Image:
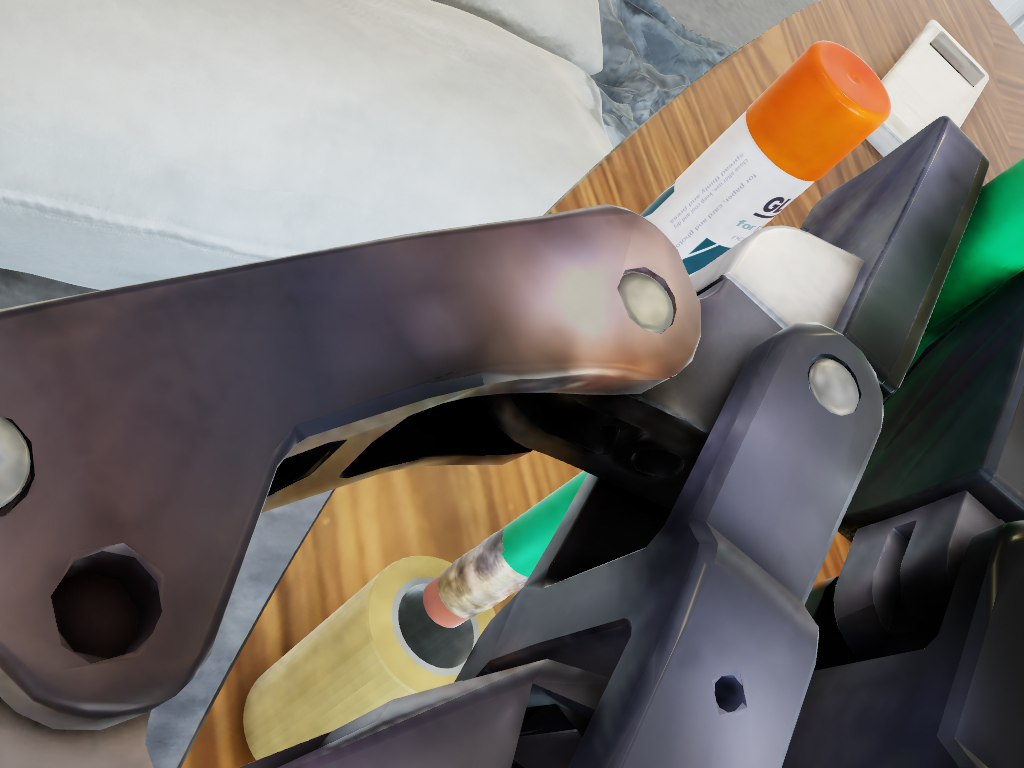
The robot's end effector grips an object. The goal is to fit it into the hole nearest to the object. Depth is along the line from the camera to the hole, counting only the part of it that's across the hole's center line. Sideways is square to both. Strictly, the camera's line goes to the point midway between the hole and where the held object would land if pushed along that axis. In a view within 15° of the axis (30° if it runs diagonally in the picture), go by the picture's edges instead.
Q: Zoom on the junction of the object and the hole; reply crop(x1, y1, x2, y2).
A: crop(330, 500, 570, 740)
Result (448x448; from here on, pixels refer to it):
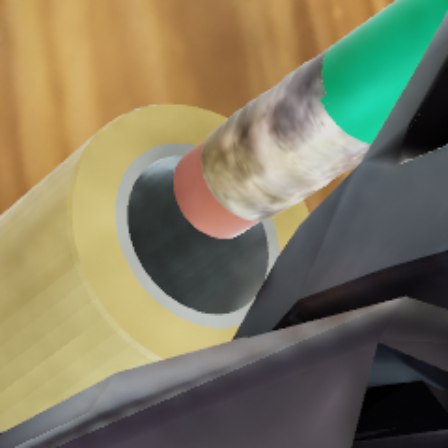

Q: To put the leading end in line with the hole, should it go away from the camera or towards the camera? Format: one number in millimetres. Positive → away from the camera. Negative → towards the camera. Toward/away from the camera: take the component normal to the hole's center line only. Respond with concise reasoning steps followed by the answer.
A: Leading end at (208, 197), hole at (198, 234)
Gap along the axis ≈ 1.1 mm
Pushed straight in, it lands at (202, 201)
Its miss has a component of 22.0 px away from the camera
Scale that way ≈ 8.73 px/mm
Offset = 22.0 / 8.73 = 2.5 mm
So: -2.5

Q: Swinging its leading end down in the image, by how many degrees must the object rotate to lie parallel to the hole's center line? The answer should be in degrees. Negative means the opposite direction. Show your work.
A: Leading end at (208, 197)
30 mm back along its center line: (390, 69)
If it were straight, that would be at (386, 61)
The difference has a component of 9.0 px down in the image
At about 12.1 px/mm, that's 9.0 / 12.1 = 0.7 mm
Its rear end leans asin(0.7 / 30) = 1° that way, so its leading end points up in the image
So: +1

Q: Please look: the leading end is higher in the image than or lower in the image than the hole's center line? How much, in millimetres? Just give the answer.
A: Higher, 2.2 mm

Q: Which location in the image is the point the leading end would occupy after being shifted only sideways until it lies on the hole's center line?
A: (204, 229)

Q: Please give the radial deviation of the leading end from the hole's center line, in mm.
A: 3.3 mm
